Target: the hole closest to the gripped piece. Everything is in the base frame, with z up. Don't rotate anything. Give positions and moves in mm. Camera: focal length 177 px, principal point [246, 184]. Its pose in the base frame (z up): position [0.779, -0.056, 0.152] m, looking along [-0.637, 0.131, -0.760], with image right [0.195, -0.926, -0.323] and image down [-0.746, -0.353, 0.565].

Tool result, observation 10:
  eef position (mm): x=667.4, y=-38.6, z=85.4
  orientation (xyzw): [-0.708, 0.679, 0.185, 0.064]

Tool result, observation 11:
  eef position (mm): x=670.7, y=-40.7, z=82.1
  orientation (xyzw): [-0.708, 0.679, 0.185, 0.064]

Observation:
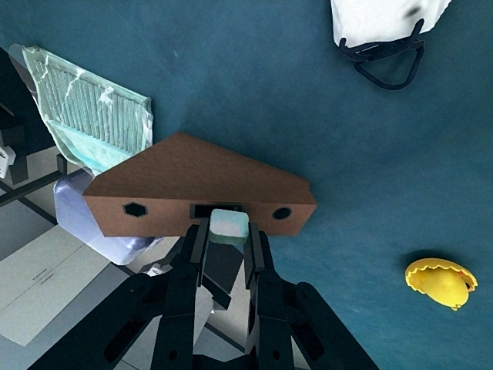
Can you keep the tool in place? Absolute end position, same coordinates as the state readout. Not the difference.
x=670.7, y=-40.7, z=82.1
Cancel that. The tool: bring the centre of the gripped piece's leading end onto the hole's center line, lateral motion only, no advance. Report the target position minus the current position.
x=-0.9, y=8.7, z=4.5
